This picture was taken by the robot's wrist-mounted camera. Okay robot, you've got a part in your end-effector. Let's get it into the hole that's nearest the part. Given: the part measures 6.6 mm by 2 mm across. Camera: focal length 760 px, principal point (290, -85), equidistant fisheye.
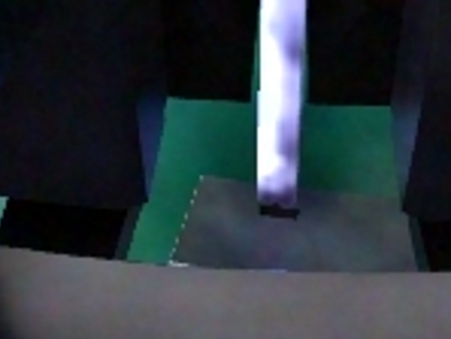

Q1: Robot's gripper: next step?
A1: Tilt the part's rear end 4 deg towards the camera, pivoting on its leading end. Turn it 7 deg counterclockwise, as seen from its rear end. Then slide it straight in.
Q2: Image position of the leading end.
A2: (277, 200)
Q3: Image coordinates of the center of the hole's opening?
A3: (277, 211)
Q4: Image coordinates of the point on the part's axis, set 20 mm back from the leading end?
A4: (280, 107)
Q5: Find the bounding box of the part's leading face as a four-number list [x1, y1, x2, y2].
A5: [257, 193, 296, 207]
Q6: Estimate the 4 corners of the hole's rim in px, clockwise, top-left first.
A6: (258, 204), (299, 209), (297, 219), (256, 214)
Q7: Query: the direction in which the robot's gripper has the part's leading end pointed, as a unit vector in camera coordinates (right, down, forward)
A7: [-0.04, 0.95, 0.30]
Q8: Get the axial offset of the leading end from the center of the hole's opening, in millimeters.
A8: 2.7
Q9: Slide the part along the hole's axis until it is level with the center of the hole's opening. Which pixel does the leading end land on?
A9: (276, 210)
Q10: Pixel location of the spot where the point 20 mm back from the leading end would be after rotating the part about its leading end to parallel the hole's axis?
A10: (279, 112)
